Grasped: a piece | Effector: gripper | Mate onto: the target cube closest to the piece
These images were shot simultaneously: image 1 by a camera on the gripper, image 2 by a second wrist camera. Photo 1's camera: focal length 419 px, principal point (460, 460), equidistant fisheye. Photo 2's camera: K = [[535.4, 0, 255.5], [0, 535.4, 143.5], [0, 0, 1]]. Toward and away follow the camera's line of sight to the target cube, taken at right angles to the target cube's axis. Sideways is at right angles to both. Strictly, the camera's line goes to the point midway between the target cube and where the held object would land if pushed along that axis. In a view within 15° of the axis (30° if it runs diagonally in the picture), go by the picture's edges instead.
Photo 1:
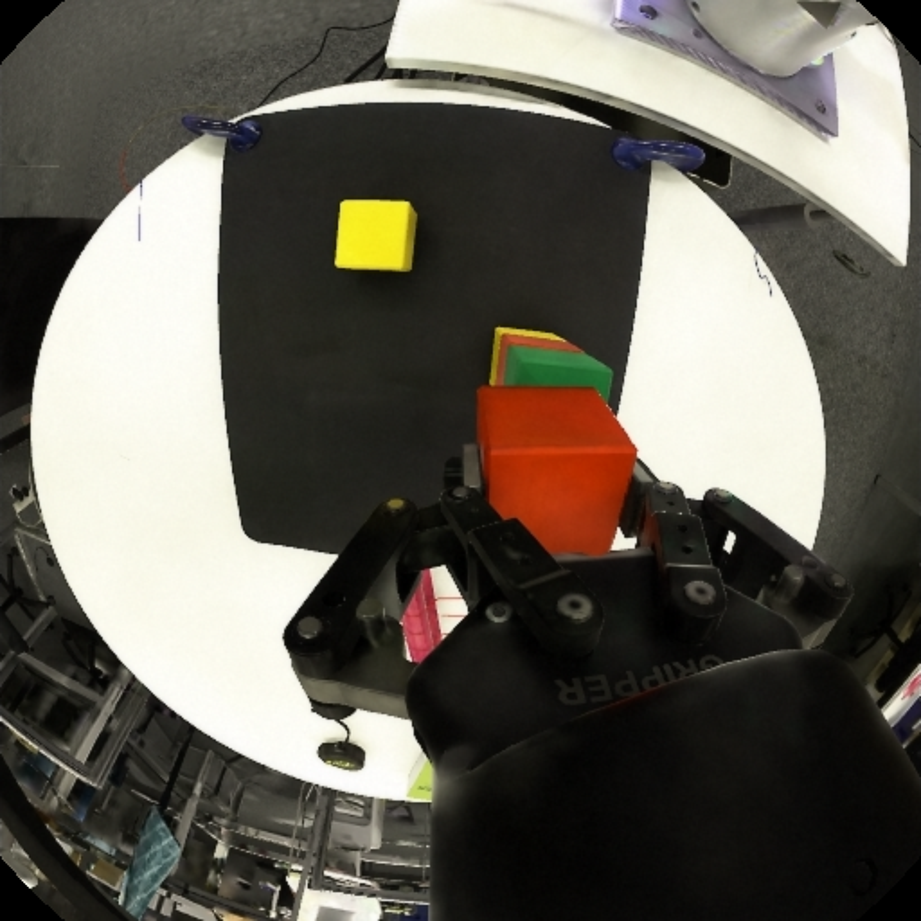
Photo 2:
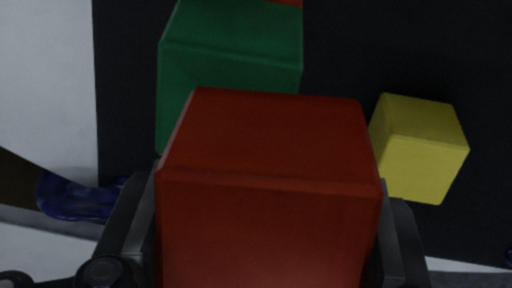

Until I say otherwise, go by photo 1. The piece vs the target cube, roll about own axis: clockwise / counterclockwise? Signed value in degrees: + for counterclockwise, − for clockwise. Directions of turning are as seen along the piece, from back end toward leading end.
5
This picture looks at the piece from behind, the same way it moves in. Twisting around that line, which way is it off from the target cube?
Counterclockwise.
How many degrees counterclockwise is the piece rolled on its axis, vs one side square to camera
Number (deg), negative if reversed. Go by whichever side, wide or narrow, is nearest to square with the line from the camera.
-19
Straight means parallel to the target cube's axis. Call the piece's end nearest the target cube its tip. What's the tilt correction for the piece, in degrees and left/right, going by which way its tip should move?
5° left
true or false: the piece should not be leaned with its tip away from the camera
false
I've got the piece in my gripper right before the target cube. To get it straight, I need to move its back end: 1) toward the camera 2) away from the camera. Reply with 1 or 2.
1
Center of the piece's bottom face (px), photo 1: (534, 437)
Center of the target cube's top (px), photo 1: (560, 412)
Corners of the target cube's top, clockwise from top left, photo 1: (519, 359), (613, 370), (596, 459), (507, 453)
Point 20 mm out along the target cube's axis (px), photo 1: (570, 425)
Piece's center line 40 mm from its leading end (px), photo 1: (550, 494)
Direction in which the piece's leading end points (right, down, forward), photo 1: [0.00, -0.55, 0.84]
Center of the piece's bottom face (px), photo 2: (270, 163)
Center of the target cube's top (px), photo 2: (223, 114)
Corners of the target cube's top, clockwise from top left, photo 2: (158, 44), (301, 67), (278, 174), (155, 155)
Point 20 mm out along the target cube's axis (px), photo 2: (216, 148)
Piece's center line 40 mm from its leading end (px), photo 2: (264, 244)
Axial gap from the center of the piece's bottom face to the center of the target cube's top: 28.5 mm
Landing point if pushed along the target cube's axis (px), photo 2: (274, 112)
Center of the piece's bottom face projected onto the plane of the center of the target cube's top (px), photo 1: (524, 417)
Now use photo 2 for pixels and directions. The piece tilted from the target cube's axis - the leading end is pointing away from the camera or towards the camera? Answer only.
Away
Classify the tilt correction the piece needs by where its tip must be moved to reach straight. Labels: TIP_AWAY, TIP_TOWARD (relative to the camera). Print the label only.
TIP_TOWARD
